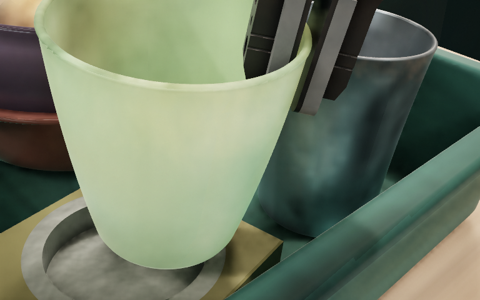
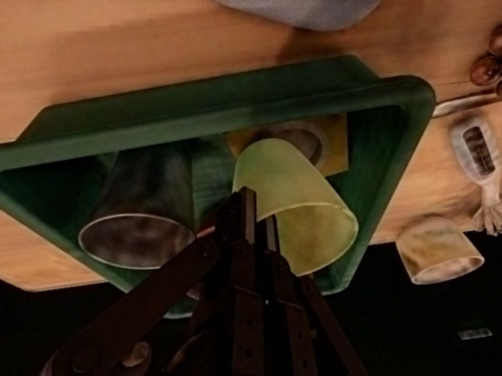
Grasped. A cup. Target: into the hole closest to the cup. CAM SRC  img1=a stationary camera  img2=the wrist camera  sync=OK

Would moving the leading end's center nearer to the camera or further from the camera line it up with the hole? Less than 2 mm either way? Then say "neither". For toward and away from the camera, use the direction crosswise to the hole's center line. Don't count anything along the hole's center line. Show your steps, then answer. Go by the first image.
The first image: leading end at (167, 217), hole at (127, 246)
The second image: leading end at (267, 164), hole at (287, 157)
Let g be the gap along the axis, d the offset away from the first image's camera, and s the offset to the right in the first image
s ≈ 14.7 mm
In the first image it looks 10.3 mm out along the axis: 0.75 g + 0.67 d - 0.03 s = 10.3
In the second image it looks -17.9 mm across the axis (right is positive): -0.75 d - 0.66 s = -17.9
Solving: g = 4.6 mm, d = 10.9 mm
So: Nearer
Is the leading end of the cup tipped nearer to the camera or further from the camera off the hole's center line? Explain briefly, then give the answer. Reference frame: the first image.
If it were straight, the cup would be seen about 51° from end-on
It's seen about 45° from end-on
Its tail end leans 51 - 45 = 6° nearer to the camera, so its leading end points further from the camera
So: Further
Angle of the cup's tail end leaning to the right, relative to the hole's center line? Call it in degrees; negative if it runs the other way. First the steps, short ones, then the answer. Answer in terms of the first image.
Leading end at (167, 217)
50 mm back along its center line: (173, 108)
If it were straight, that would be at (171, 100)
The difference has a component of 1.5 px to the right
At about 3.03 px/mm, that's 1.5 / 3.03 = 0.5 mm
Its tail end leans asin(0.5 / 50) = 1° that way, so its leading end points to the left
So: 1
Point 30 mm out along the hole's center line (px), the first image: (126, 179)
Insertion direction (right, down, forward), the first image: [-0.10, 0.85, 0.52]
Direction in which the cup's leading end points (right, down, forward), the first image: [-0.12, 0.79, 0.60]
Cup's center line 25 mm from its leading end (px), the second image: (273, 184)
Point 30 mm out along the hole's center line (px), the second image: (295, 183)
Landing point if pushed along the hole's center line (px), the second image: (266, 160)
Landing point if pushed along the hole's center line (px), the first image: (166, 227)
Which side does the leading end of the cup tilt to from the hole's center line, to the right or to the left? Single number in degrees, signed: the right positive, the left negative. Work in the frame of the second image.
-4
